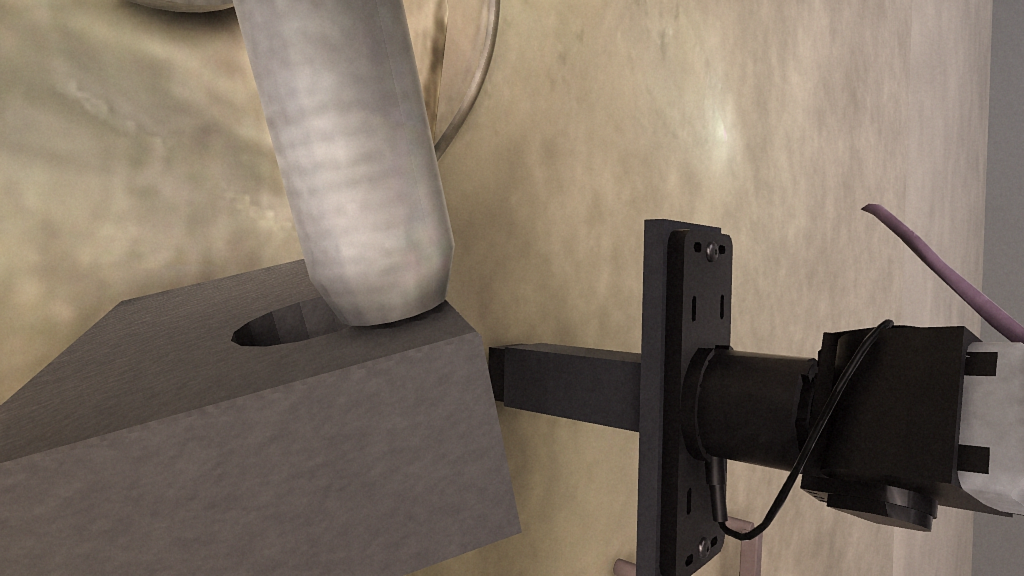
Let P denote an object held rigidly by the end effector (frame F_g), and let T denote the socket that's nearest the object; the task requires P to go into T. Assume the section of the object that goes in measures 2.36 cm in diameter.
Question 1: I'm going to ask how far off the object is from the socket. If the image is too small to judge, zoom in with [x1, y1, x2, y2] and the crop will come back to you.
[110, 0, 650, 540]
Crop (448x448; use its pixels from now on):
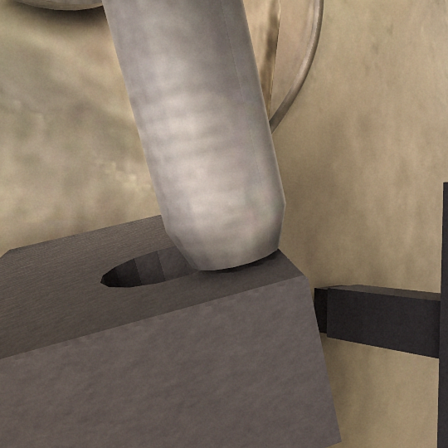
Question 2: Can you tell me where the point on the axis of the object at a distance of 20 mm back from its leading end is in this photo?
(211, 155)
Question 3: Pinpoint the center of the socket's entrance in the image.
(170, 261)
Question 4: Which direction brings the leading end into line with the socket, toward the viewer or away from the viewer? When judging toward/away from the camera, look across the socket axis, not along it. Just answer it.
Away
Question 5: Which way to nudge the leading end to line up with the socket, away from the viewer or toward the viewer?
Away
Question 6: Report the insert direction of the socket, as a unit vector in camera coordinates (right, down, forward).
[0.18, 0.95, 0.26]
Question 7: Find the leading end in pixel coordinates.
(235, 254)
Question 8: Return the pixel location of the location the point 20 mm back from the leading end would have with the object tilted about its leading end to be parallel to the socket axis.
(212, 155)
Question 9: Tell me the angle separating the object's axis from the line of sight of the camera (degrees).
75.3
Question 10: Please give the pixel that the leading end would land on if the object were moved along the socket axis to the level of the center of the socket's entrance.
(237, 260)
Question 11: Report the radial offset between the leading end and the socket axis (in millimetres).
18
